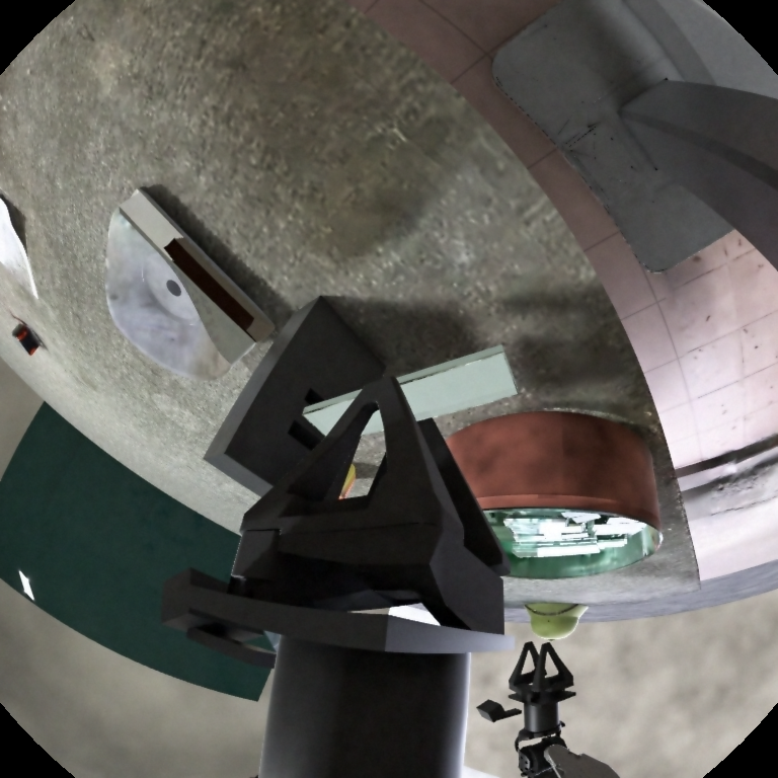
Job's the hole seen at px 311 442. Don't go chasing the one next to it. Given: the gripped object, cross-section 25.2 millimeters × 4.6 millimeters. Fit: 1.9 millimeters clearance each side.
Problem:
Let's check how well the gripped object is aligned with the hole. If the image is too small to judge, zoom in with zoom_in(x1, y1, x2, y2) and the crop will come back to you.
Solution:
zoom_in(260, 300, 500, 540)
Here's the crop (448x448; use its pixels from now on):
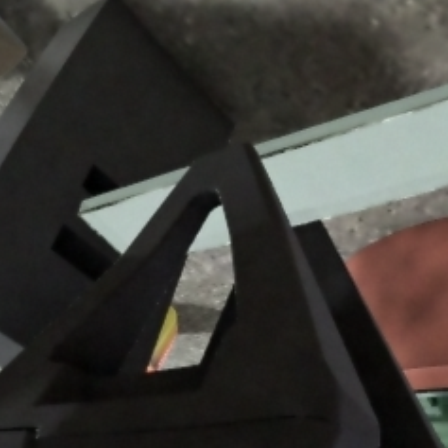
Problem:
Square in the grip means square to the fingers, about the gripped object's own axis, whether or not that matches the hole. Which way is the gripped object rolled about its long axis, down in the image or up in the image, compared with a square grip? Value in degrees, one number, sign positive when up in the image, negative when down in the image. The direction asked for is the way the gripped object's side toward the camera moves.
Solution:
-1
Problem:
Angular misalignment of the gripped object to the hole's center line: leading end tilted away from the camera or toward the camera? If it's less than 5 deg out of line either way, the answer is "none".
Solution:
toward
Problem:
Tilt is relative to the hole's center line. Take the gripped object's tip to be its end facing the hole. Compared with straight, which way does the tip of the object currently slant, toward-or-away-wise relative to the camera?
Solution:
Toward the camera
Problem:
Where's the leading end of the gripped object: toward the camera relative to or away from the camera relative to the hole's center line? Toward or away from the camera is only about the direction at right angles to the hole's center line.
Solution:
away
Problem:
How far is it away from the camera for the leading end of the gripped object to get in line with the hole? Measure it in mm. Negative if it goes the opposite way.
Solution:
-2.5
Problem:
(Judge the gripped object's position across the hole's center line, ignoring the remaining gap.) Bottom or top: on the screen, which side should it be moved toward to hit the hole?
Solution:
bottom
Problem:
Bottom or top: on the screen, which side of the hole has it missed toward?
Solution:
top
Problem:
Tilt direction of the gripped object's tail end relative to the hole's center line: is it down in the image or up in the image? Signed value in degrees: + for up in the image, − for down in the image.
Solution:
1
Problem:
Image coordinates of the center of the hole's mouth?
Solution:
[95, 265]
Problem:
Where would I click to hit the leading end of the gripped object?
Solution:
[108, 235]
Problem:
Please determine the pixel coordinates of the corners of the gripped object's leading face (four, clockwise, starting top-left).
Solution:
[81, 200], [137, 253], [134, 266], [77, 214]
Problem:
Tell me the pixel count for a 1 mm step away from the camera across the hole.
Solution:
2.9
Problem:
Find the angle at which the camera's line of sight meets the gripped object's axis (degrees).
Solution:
53 deg
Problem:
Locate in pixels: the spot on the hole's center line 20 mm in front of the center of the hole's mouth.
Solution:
[143, 255]
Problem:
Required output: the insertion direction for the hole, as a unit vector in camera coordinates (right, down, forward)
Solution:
[-0.76, 0.24, 0.61]
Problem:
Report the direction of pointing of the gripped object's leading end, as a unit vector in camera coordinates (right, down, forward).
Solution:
[-0.87, 0.27, 0.41]
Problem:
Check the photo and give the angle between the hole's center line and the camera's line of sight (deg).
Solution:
38 deg
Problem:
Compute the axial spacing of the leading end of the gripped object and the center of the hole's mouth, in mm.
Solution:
5.7 mm
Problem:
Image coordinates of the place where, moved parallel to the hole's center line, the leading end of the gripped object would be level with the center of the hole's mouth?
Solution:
[96, 238]
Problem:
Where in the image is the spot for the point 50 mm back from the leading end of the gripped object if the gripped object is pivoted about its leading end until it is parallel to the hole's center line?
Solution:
[251, 196]
